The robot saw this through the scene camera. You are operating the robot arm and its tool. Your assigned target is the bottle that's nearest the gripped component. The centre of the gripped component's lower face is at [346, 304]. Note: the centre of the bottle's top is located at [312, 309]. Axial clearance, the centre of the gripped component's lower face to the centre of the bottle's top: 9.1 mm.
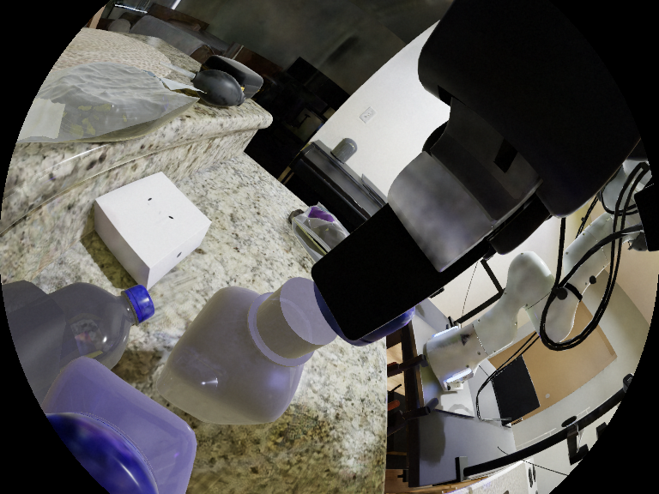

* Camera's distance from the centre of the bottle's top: 7.8 cm
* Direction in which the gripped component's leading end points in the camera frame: [-0.72, 0.57, 0.40]
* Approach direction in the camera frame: [-0.66, 0.59, 0.46]
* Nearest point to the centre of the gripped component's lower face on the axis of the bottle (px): [330, 296]
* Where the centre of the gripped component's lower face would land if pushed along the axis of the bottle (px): [328, 316]
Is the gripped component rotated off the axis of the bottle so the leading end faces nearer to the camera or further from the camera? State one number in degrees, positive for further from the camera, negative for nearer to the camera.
-4.4
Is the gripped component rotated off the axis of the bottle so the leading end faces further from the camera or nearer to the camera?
Nearer
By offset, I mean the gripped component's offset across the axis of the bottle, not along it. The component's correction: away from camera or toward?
Toward the camera.
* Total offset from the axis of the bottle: 0.007 m
